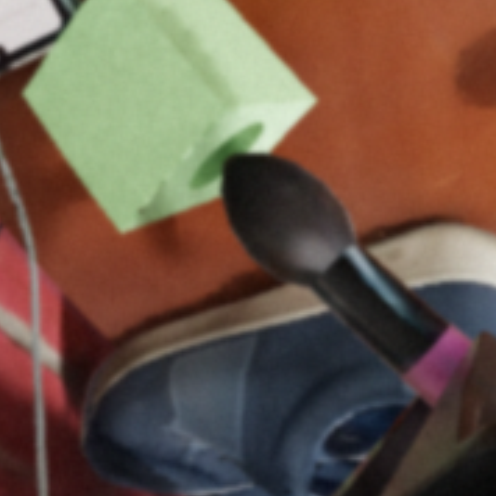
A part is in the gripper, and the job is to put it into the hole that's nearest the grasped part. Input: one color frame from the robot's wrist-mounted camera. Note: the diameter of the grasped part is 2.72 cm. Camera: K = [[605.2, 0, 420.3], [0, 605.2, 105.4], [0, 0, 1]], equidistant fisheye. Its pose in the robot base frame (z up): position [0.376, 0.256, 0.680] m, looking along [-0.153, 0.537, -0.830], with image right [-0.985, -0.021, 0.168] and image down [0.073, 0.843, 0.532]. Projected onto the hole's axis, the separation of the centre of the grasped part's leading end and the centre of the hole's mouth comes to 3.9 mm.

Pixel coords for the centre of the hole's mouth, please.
(227, 156)
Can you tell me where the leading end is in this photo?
(230, 160)
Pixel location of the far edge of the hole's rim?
(234, 165)
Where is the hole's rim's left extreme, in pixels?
(190, 189)
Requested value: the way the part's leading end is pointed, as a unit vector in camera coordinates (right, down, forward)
[-0.74, -0.64, 0.21]
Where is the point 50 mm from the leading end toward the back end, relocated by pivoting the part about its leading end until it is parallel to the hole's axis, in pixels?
(359, 301)
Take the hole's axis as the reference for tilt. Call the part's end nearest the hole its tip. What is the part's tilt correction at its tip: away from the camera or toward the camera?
The tip needs 8° toward the camera.
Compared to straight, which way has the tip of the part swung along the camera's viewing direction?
Away from the camera
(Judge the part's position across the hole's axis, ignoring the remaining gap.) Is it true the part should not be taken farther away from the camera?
No
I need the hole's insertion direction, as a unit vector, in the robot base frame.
[0.62, -0.54, -0.57]
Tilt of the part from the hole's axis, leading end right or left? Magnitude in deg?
Left, 2°
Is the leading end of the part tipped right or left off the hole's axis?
Left
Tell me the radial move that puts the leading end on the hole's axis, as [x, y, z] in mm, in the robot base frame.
[0.2, 7.5, -6.9]
